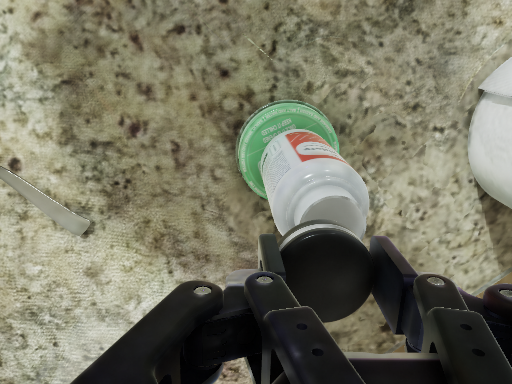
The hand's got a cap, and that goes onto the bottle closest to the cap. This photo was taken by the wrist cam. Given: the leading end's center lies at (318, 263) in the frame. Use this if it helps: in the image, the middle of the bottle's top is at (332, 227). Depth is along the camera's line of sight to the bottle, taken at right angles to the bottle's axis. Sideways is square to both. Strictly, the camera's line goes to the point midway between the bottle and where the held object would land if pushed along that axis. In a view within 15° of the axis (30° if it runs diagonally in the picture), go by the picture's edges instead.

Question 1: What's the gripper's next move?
Tilt the cap's tail end 5° away from the camera, pivoting on its leading end. Shift the cap 12.6 mm right and 1.5 mm toward the camera. Then push it straight on.

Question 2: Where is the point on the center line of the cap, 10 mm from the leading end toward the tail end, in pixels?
(322, 274)

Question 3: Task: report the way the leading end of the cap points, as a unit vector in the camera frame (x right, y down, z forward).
[-0.02, -0.28, 0.96]

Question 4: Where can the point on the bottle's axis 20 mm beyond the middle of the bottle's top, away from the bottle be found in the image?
(344, 248)

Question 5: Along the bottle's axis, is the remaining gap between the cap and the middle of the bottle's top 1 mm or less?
No

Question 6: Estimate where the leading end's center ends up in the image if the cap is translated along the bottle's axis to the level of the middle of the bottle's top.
(309, 242)
